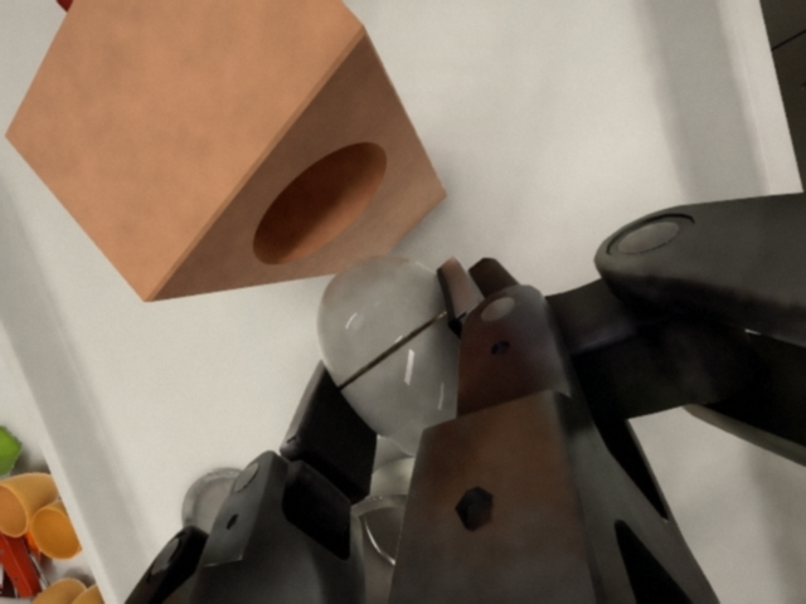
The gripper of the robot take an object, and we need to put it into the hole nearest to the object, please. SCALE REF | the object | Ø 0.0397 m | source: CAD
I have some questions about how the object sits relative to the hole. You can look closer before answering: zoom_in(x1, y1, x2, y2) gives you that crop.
zoom_in(100, 90, 550, 540)
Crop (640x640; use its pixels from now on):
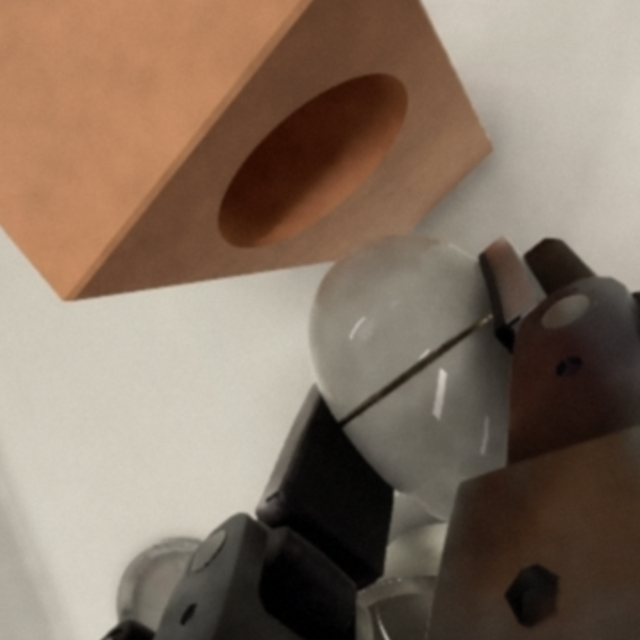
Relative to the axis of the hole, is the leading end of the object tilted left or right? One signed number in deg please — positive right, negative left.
5.1
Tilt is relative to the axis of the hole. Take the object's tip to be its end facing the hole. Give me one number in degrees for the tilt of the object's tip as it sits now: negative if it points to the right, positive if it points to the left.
-5.1°
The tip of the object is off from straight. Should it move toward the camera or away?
toward
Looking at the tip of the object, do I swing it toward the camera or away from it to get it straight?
Toward
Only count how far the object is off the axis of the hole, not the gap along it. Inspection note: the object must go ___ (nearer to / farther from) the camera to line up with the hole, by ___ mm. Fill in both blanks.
Nearer to, 10.3 mm
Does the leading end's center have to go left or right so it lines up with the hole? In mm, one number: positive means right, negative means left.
6.0
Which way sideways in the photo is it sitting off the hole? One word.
left
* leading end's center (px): (351, 254)
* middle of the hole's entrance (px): (320, 170)
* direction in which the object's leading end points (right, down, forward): [-0.59, -0.80, 0.10]
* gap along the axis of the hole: 12.3 mm
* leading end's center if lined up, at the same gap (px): (366, 222)
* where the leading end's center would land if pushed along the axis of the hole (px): (310, 207)
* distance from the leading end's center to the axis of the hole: 11.9 mm
